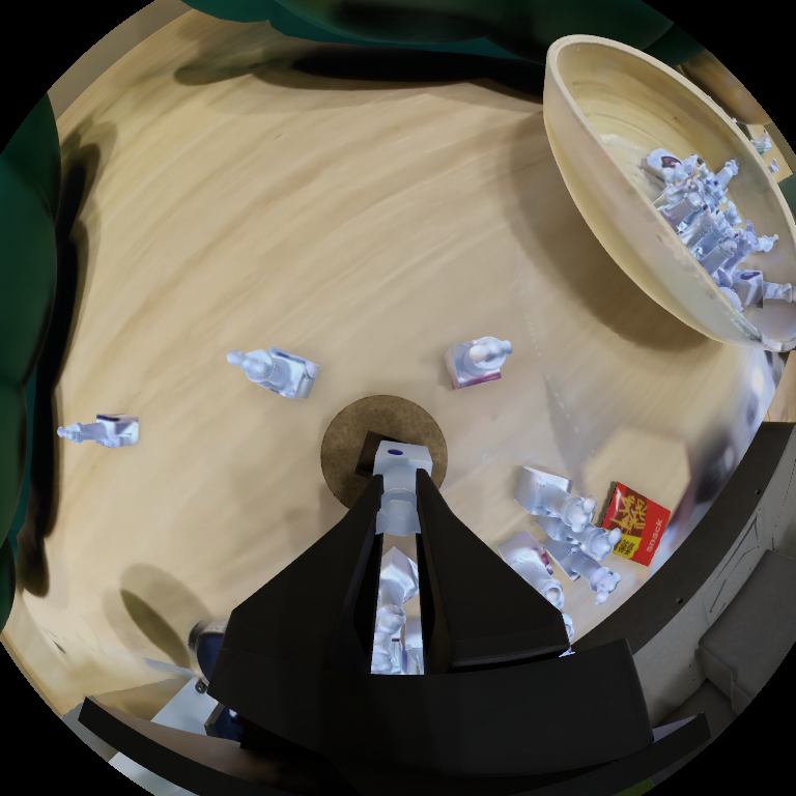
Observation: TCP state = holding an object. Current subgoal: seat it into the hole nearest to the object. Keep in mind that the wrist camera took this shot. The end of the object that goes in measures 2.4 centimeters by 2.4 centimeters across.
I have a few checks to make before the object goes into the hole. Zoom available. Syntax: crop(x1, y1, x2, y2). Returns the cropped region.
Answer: crop(300, 400, 450, 550)
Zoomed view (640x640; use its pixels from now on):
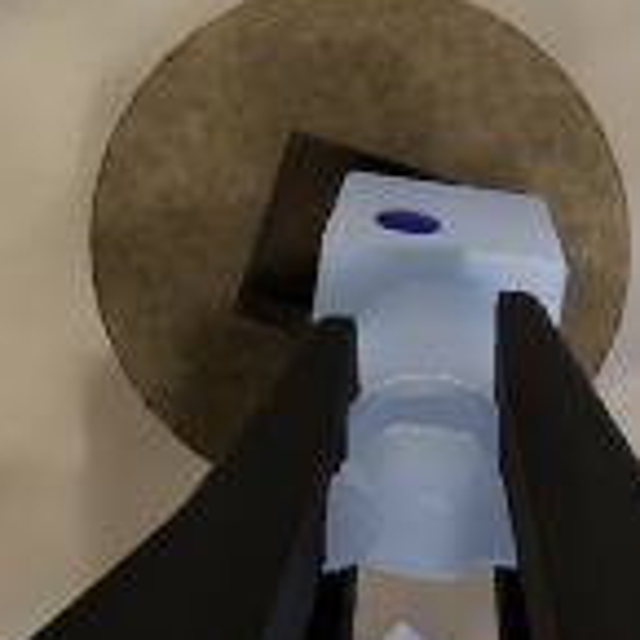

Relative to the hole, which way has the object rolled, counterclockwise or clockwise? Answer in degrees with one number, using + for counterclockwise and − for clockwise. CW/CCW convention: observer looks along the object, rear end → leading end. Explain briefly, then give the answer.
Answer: Across its leading end, its midline runs from (335, 264) to (529, 291)
Matched to the hole, that would run from (338, 247) to (525, 308)
So it's rolled about 10° counterclockwise
Answer: 10

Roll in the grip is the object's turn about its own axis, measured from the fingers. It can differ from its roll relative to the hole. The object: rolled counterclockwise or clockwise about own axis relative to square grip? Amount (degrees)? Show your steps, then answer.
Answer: Across its leading end, its midline runs from (335, 264) to (529, 291)
Square in the fingers, that would run from (334, 277) to (531, 277)
So it's rolled about 8° clockwise
Answer: clockwise, 8°

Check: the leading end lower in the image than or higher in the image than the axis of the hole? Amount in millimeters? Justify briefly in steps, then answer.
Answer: Leading end at (432, 278), hole at (356, 253)
Gap along the axis ≈ 1.8 mm
Pushed straight in, it lands at (432, 275)
Its miss has a component of 21.3 px down in the image
Scale that way ≈ 7.95 px/mm
Offset = 21.3 / 7.95 = 2.7 mm
Answer: lower, 2.7 mm

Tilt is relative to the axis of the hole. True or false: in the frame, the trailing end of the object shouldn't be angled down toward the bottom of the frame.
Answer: True

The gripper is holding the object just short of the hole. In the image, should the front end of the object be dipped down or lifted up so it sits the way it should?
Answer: down
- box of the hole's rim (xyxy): [231, 127, 483, 376]
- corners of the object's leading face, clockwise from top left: (347, 169), (545, 196), (514, 382), (322, 356)
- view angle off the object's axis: 15°
